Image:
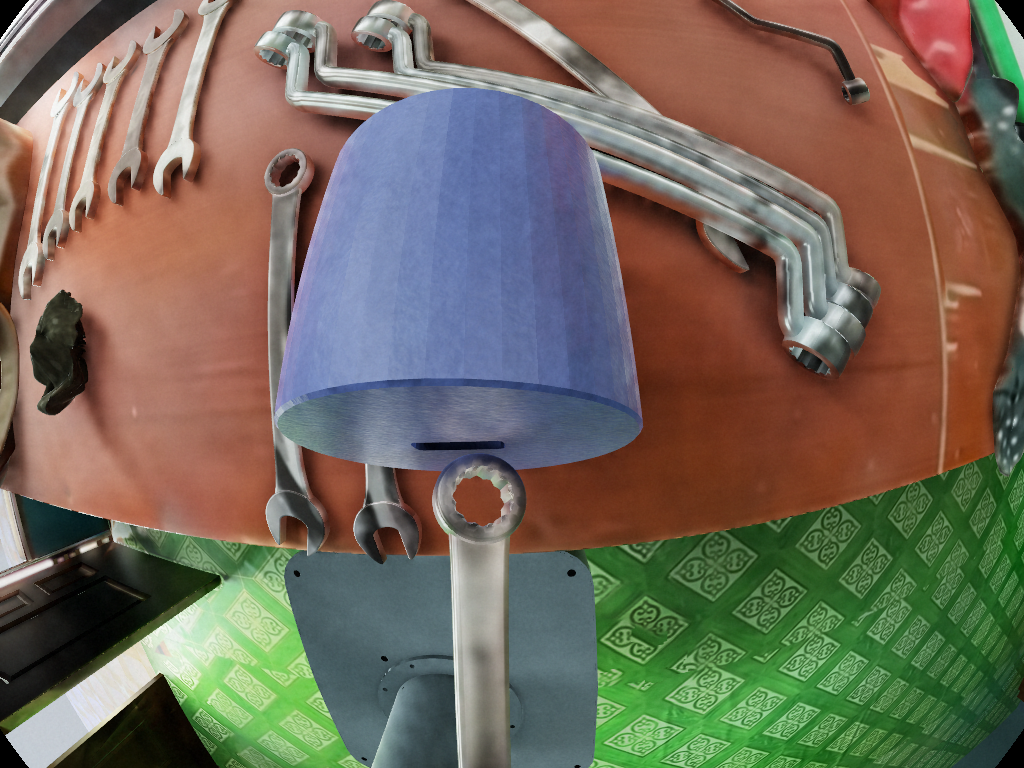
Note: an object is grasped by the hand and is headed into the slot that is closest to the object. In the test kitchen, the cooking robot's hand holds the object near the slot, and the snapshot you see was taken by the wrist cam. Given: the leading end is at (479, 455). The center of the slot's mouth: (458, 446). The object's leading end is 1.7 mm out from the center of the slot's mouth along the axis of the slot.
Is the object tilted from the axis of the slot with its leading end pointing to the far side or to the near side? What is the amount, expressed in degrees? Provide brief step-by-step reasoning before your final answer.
Leading end at (479, 455)
30 mm back along its center line: (481, 639)
If it were straight, that would be at (482, 635)
The difference has a component of 5.6 px to the near side
At about 1.48 px/mm, that's 5.6 / 1.48 = 3.8 mm
Its rear end leans asin(3.8 / 30) = 7° that way, so its leading end points to the far side
Answer: 7 degrees to the far side

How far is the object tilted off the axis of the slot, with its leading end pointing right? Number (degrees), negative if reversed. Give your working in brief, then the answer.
Leading end at (479, 455)
30 mm back along its center line: (481, 639)
If it were straight, that would be at (482, 635)
The difference has a component of 0.9 px left
At about 6.43 px/mm, that's 0.9 / 6.43 = 0.1 mm
Its rear end leans asin(0.1 / 30) = 0° that way
Answer: 0

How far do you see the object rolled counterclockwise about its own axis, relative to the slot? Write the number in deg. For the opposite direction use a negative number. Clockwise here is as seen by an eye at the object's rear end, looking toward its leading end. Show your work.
Across its leading end, its midline runs from (452, 454) to (505, 457)
Matched to the slot, that would run from (452, 456) to (506, 454)
So it's rolled about 19° clockwise
Answer: -19
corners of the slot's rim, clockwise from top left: (407, 442), (503, 440), (506, 448), (418, 450)
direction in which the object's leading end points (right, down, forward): [-0.03, -0.89, 0.46]
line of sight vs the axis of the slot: 78 degrees
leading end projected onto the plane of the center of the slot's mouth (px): (479, 445)
